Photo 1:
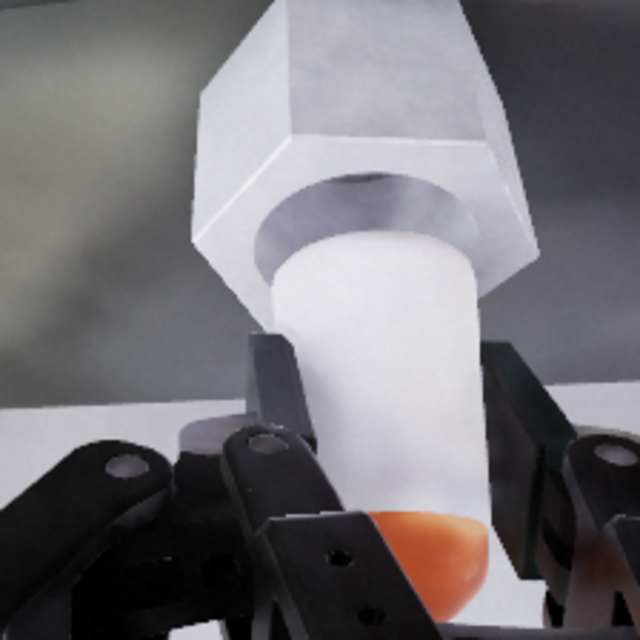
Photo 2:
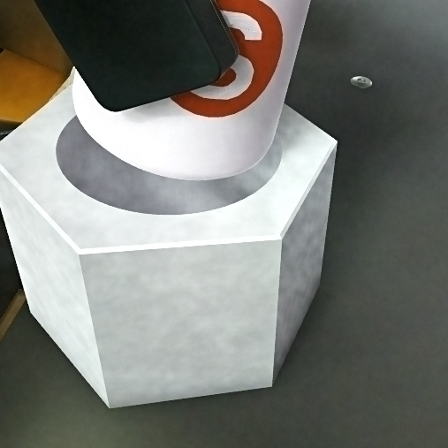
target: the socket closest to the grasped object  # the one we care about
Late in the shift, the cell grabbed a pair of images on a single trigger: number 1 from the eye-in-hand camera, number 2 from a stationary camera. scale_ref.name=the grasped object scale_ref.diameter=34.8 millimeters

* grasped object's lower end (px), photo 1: [370, 270]
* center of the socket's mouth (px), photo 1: [363, 250]
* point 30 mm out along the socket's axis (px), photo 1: [376, 392]
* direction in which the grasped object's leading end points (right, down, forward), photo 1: [0.03, -0.89, 0.46]
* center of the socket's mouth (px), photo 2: [173, 144]
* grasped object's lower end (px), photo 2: [175, 122]
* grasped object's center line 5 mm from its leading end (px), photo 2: [180, 100]
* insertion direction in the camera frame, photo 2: [-0.14, 0.72, 0.68]
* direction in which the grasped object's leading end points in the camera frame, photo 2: [-0.37, 0.66, 0.65]
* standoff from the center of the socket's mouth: 4.4 mm
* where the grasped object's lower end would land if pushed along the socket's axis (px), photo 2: [176, 142]
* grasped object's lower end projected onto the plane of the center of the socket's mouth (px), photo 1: [368, 251]

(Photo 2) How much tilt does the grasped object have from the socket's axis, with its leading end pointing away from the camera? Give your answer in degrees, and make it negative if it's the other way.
4.4

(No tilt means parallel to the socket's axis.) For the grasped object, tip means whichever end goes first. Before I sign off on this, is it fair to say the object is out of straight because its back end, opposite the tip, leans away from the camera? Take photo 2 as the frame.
No

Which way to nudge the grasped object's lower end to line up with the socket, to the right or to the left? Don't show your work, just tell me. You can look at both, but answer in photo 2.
left

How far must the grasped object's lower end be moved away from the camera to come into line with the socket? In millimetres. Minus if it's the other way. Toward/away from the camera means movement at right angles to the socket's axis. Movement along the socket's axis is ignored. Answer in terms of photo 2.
-0.6

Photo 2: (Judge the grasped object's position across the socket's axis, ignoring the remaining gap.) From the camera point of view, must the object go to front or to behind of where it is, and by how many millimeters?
To front, 0.6 mm

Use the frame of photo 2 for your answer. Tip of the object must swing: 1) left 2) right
2
